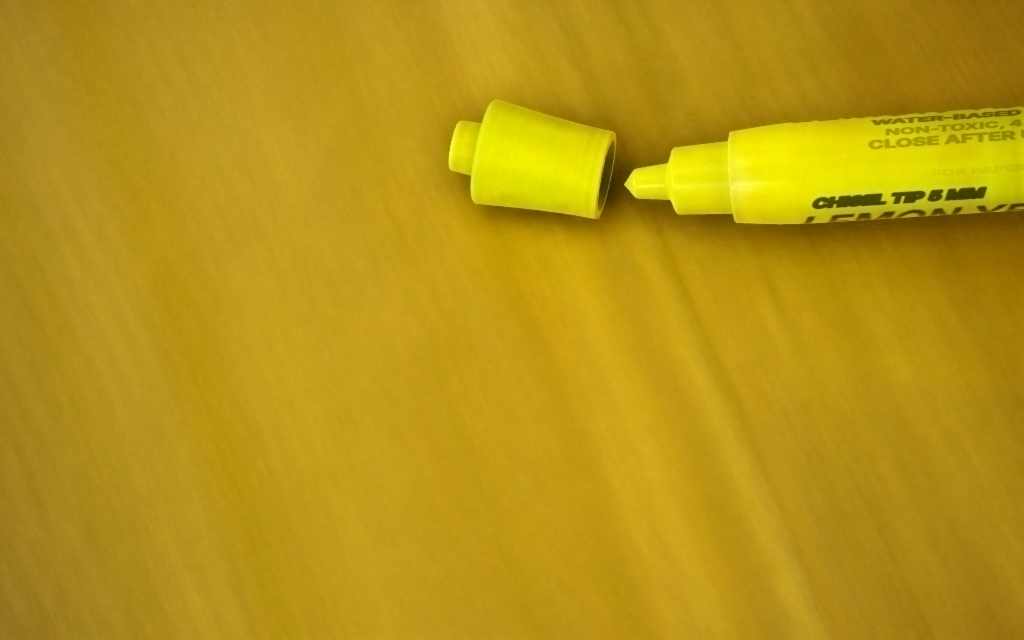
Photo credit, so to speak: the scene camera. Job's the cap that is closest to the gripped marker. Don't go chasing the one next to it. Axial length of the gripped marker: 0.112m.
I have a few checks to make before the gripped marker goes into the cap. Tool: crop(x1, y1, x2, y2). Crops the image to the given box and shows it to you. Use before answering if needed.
crop(570, 40, 830, 300)
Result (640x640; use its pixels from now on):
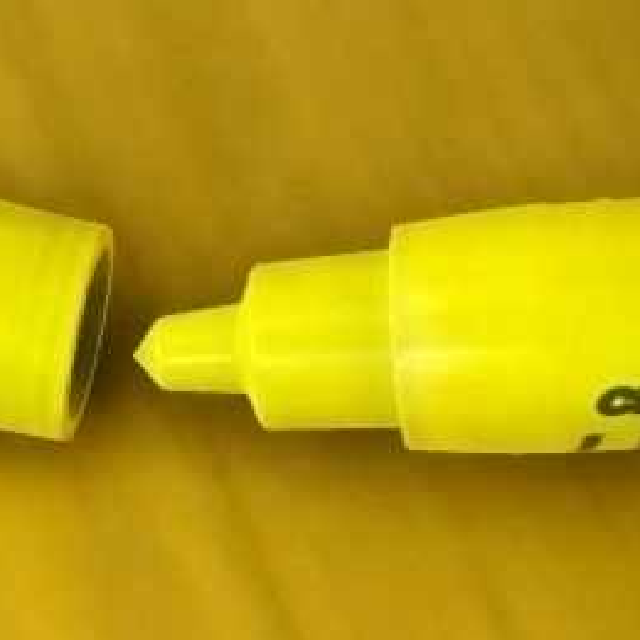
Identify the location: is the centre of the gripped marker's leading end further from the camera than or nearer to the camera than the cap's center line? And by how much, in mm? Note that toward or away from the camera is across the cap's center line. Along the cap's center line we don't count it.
4 mm nearer
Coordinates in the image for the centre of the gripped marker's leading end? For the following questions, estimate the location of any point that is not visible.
(133, 355)
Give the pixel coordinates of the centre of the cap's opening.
(89, 333)
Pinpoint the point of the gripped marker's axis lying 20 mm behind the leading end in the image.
(413, 336)
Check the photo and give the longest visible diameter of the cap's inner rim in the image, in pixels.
178
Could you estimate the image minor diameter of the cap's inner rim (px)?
22
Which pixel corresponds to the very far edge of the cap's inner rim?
(99, 336)
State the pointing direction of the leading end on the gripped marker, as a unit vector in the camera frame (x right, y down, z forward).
[-0.99, 0.06, 0.16]
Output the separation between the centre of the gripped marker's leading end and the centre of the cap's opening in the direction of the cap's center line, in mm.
4
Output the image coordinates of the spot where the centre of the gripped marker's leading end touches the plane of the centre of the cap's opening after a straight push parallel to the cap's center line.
(80, 345)
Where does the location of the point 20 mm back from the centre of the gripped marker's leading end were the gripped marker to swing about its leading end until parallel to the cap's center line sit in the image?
(409, 410)
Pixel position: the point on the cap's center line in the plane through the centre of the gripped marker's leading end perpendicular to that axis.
(141, 344)
